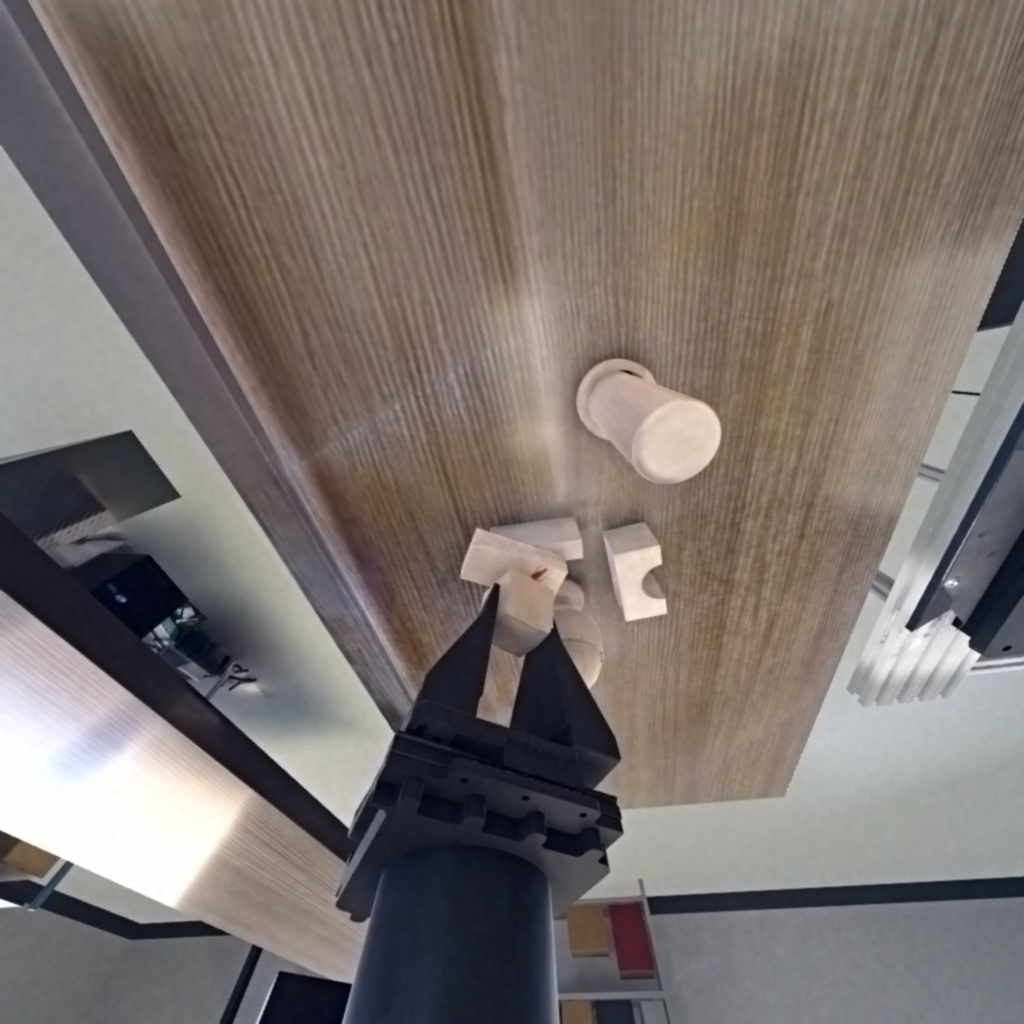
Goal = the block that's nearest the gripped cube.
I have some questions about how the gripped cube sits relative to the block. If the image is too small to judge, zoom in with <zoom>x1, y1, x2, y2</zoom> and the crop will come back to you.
<zoom>440, 460, 630, 650</zoom>
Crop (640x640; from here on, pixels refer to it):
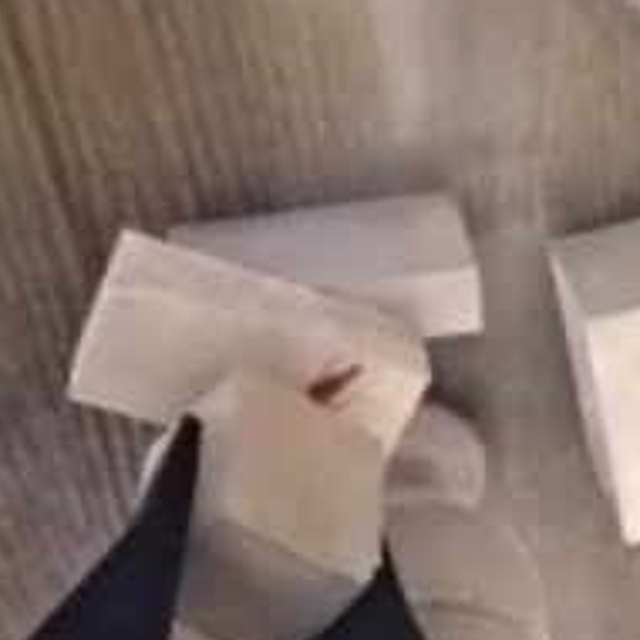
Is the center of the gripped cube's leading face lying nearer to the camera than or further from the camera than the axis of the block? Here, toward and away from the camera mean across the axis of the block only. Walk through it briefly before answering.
Leading end at (263, 442), block at (250, 388)
Gap along the axis ≈ 8.5 mm
Pushed straight on, it lands at (263, 410)
Its miss has a component of 21.6 px further from the camera
Scale that way ≈ 4.33 px/mm
Offset = 21.6 / 4.33 = 5.0 mm
Final answer: further
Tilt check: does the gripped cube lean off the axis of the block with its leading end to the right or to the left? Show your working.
Leading end at (263, 442)
30 mm back along its center line: (242, 591)
If it were straight, that would be at (266, 578)
The difference has a component of 24.1 px to the left
At about 6.56 px/mm, that's 24.1 / 6.56 = 3.7 mm
Its rear end leans asin(3.7 / 30) = 7° that way, so its leading end points to the right
Final answer: right
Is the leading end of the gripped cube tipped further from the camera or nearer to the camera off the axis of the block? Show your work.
If it were straight, the gripped cube would be seen about 42° from end-on
It's seen about 49° from end-on
Its rear end leans 49 - 42 = 7° further from the camera, so its leading end points nearer to the camera
Final answer: nearer
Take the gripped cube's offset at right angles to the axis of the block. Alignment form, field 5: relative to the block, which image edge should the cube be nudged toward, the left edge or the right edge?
Left edge
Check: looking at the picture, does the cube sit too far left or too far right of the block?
Too far right
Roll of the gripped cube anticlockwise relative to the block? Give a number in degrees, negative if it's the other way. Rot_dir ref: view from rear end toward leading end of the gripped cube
-12
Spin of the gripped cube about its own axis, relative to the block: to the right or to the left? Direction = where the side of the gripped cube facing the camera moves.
right
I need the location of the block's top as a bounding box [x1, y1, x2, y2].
[65, 274, 439, 490]
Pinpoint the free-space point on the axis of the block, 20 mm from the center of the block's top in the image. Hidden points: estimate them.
(251, 467)
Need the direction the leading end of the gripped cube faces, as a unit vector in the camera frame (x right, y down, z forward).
[0.13, -0.57, 0.81]
